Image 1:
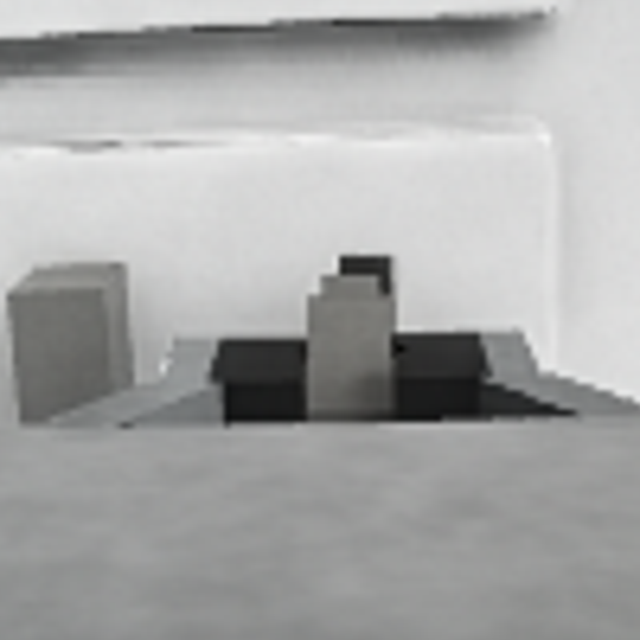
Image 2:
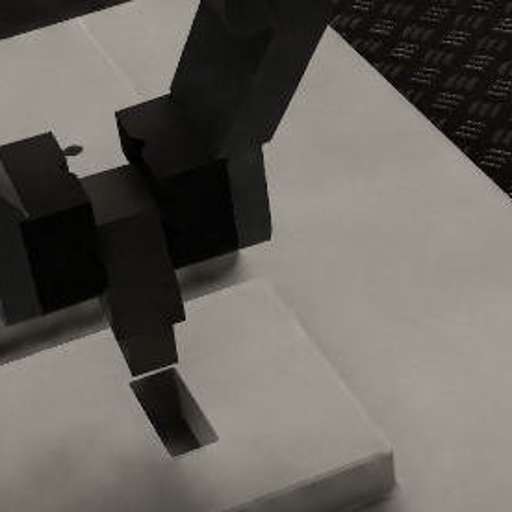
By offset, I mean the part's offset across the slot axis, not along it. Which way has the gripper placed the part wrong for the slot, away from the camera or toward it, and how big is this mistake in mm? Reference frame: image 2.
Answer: Away from the camera, 1 mm.
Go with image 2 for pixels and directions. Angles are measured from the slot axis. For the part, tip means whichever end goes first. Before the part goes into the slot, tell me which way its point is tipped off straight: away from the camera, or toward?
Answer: Away
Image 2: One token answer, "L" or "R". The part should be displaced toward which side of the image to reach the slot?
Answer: R
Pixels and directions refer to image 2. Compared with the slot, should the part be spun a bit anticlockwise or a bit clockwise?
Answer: anticlockwise
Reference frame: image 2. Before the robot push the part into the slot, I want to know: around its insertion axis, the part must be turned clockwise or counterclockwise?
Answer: Counterclockwise
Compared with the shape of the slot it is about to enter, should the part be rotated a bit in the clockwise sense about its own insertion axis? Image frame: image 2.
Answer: No
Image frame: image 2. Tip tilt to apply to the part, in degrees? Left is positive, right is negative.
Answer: -2°
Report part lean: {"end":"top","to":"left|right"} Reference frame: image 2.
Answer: {"end":"top","to":"right"}
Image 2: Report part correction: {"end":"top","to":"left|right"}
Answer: {"end":"top","to":"left"}
